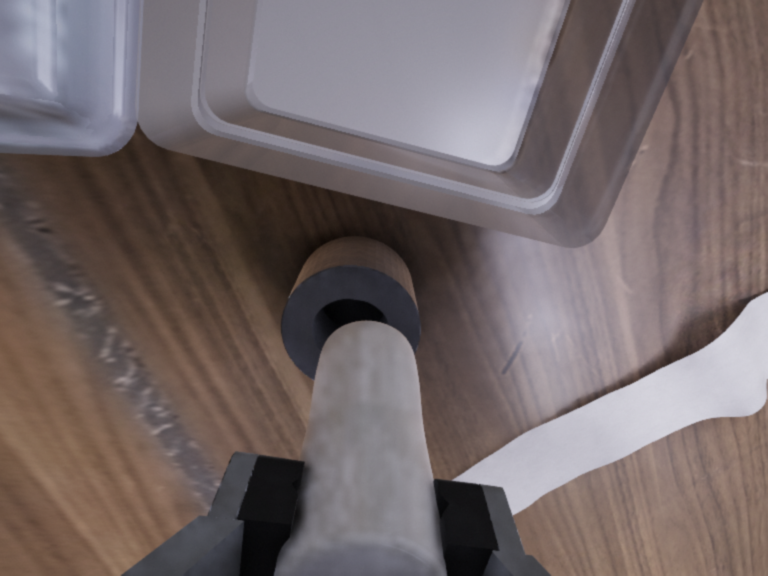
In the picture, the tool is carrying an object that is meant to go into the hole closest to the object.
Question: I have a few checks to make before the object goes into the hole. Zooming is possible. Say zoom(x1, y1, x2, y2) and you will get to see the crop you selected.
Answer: zoom(90, 146, 520, 576)
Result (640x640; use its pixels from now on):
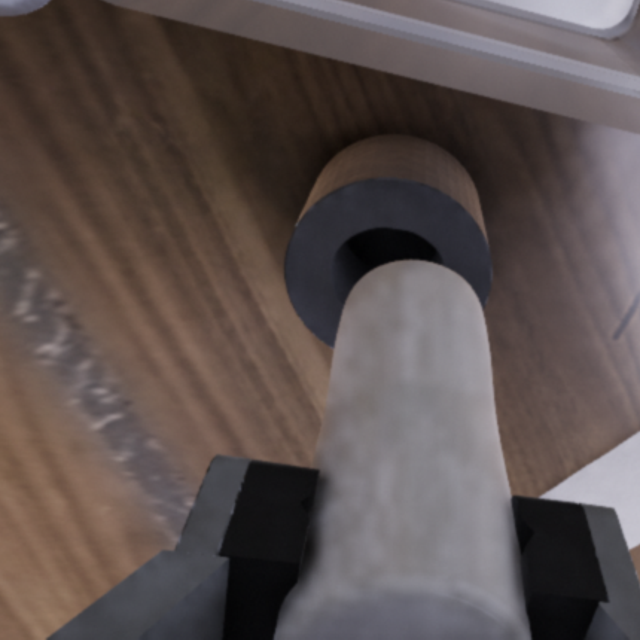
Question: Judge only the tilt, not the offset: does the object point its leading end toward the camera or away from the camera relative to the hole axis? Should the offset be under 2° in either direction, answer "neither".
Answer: neither
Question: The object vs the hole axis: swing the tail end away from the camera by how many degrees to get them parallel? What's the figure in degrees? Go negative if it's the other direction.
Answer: -1
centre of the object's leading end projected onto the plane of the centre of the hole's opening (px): [415, 250]
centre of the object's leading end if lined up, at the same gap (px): [381, 345]
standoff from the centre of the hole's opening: 0.0346 m
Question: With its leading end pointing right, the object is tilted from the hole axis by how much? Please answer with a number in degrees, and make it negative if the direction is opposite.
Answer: 0
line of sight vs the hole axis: 27°
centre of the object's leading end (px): [413, 314]
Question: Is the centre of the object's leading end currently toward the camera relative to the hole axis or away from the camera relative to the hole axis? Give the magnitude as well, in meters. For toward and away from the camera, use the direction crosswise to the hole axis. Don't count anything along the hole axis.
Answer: toward, 0.0088 m
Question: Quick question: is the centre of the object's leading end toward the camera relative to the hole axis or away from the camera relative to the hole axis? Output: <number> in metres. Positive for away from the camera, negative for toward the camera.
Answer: -0.0088
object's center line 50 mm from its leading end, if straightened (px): [408, 477]
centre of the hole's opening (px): [388, 277]
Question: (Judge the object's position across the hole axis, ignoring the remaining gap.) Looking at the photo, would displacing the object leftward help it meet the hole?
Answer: Yes
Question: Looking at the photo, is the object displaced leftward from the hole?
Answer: No
